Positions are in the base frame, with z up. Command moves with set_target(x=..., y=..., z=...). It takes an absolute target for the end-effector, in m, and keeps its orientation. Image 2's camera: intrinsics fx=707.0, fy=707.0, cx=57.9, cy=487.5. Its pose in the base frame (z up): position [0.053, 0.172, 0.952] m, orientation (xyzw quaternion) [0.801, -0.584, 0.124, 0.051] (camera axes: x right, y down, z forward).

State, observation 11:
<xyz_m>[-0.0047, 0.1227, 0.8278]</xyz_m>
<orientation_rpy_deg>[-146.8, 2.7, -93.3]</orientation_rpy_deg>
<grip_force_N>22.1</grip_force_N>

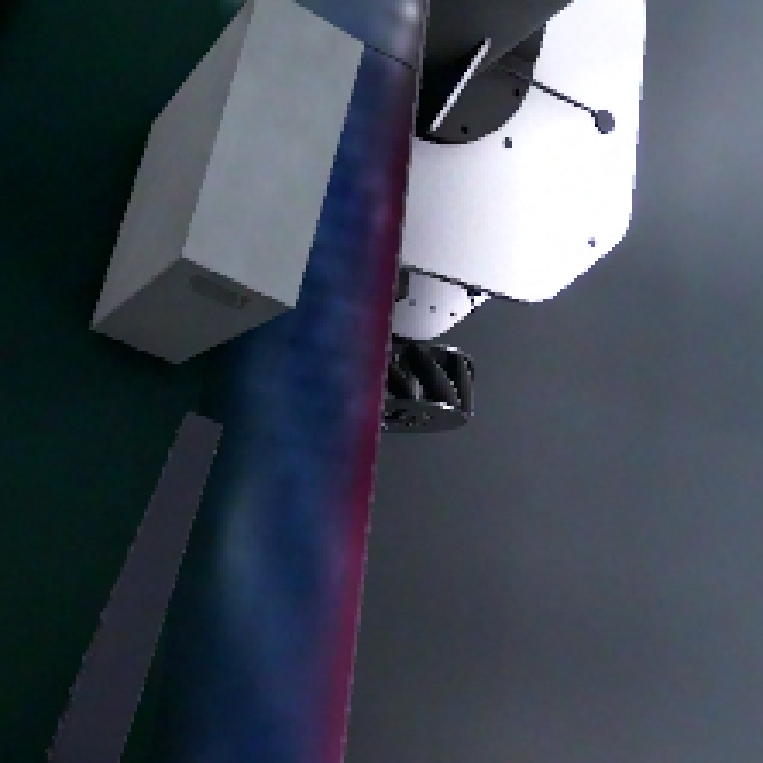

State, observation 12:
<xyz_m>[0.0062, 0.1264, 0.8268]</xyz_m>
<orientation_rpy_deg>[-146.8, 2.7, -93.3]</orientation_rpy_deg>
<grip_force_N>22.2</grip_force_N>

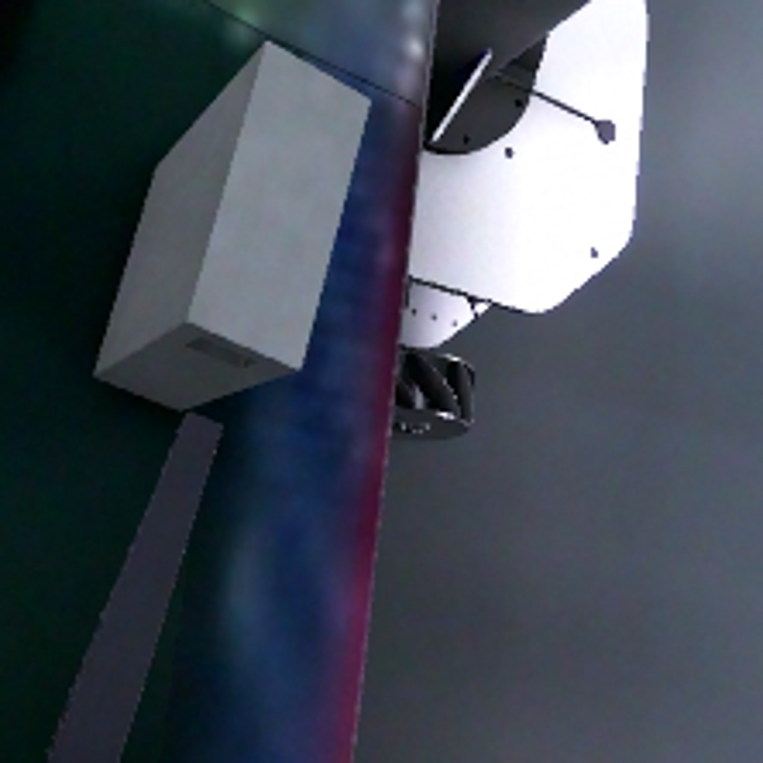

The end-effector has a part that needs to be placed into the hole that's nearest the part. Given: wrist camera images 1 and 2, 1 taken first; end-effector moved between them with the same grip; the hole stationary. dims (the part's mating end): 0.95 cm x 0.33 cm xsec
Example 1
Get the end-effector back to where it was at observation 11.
set_target(x=-0.0047, y=0.1227, z=0.8278)
